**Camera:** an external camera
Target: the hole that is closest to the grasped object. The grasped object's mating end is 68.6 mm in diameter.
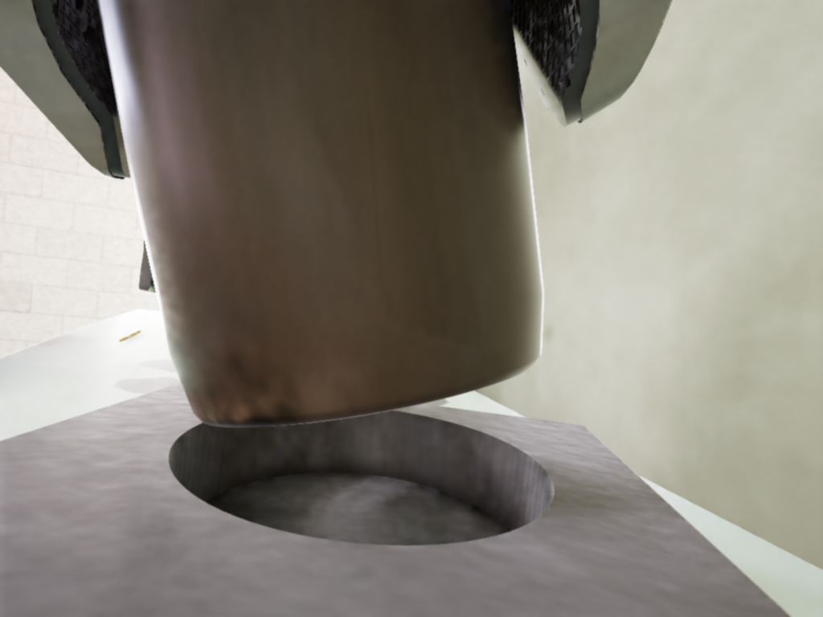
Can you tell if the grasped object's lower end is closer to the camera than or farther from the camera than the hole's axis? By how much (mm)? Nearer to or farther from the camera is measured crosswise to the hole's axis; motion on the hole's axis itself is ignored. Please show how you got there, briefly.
Lower end at (373, 383), hole at (368, 450)
Gap along the axis ≈ 13.1 mm
Pushed straight in, it lands at (366, 450)
Its miss has a component of 0.1 px farther from the camera
Scale that way ≈ 1.69 px/mm
Offset = 0.1 / 1.69 = 0.1 mm
So: farther, 0.1 mm

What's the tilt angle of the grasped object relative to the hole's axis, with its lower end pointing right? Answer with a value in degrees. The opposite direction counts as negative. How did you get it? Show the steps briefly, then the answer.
Lower end at (373, 383)
50 mm back along its center line: (332, 128)
If it were straight, that would be at (404, 123)
The difference has a component of 71.9 px left
At about 5.25 px/mm, that's 71.9 / 5.25 = 13.7 mm
Its upper end leans asin(13.7 / 50) = 16° that way, so its lower end points right
So: 16

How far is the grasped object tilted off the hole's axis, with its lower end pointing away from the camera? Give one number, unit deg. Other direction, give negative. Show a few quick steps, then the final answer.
If it were straight, the grasped object would be seen about 79° from end-on
It's seen about 82° from end-on
Its upper end leans 82 - 79 = 3° farther from the camera, so its lower end points closer to the camera
So: -3

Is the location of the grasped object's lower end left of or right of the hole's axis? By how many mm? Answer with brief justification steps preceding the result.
Lower end at (373, 383), hole at (368, 450)
Gap along the axis ≈ 13.1 mm
Pushed straight in, it lands at (366, 450)
Its miss has a component of 2.3 px left
Scale that way ≈ 5.17 px/mm
Offset = 2.3 / 5.17 = 0.4 mm
So: left, 0.4 mm
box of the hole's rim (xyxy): [168, 404, 553, 545]
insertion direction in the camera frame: [-0.12, 0.99, 0.03]
